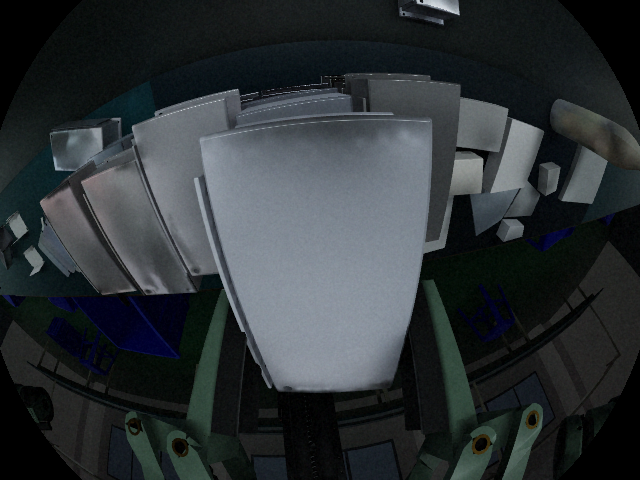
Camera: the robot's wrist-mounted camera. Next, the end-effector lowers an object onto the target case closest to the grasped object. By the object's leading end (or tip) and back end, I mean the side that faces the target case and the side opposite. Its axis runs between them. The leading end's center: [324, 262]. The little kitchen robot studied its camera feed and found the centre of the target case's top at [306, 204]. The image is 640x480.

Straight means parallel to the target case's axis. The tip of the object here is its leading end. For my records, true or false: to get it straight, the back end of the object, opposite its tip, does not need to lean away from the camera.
False
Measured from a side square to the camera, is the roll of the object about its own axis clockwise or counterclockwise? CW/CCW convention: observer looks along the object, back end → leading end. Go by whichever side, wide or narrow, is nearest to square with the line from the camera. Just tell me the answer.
Counterclockwise
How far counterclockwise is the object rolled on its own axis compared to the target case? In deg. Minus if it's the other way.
-3
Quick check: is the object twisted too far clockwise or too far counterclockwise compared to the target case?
clockwise
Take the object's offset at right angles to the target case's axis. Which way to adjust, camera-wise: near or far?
Near.
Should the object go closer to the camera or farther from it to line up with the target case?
Closer
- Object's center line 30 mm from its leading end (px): [323, 317]
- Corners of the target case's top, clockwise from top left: [226, 118], [352, 95], [360, 264], [278, 279]
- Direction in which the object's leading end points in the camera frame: [0.03, -0.44, 0.90]
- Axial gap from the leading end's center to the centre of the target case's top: 36.4 mm
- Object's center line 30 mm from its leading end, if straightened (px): [337, 328]
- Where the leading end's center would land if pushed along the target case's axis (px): [314, 214]
